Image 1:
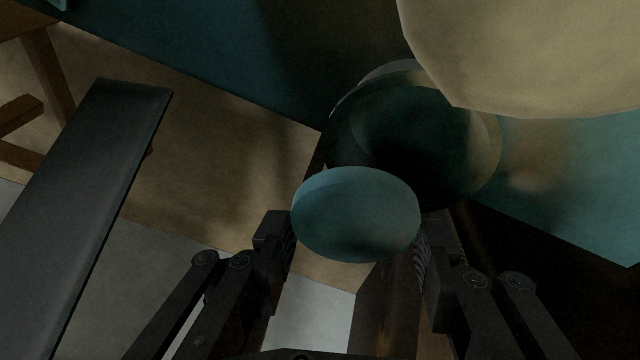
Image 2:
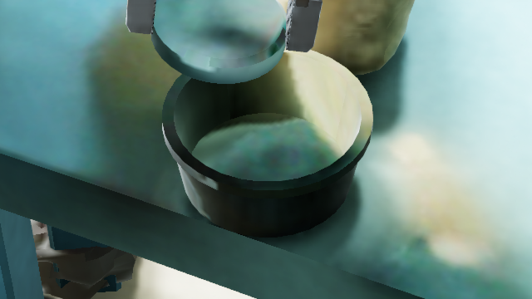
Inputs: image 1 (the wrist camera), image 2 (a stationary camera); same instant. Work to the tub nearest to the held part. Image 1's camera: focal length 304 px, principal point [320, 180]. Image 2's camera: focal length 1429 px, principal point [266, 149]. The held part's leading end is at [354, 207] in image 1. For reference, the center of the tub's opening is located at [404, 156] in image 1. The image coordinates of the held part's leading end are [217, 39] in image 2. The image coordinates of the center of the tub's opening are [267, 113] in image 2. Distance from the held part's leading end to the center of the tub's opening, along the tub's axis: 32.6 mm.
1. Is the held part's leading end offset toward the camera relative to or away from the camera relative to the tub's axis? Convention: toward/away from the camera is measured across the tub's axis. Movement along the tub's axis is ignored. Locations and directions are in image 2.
away
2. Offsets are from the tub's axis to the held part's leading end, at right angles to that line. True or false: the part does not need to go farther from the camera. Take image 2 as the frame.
True
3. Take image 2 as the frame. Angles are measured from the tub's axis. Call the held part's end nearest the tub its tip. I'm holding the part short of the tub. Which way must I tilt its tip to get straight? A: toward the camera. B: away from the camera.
A
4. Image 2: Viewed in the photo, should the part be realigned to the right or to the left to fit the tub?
Right
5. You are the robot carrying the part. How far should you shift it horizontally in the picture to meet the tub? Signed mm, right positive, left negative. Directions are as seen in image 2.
+16.2 mm
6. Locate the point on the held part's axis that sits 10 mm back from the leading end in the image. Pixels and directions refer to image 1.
[353, 230]
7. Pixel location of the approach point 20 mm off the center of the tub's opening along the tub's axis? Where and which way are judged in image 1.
[402, 189]
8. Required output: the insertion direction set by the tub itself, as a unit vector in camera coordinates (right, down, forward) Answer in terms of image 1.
[0.24, -0.67, 0.70]
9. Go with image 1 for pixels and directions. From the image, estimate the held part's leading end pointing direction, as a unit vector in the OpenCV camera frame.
[0.11, -0.71, 0.70]
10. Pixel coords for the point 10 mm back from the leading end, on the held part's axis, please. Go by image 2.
[220, 17]
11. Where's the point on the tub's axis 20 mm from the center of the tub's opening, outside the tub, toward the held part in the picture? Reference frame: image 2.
[267, 69]
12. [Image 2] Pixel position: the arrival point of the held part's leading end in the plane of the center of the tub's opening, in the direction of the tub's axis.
[219, 111]
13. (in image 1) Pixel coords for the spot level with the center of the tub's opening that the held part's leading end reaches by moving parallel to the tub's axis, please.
[366, 152]
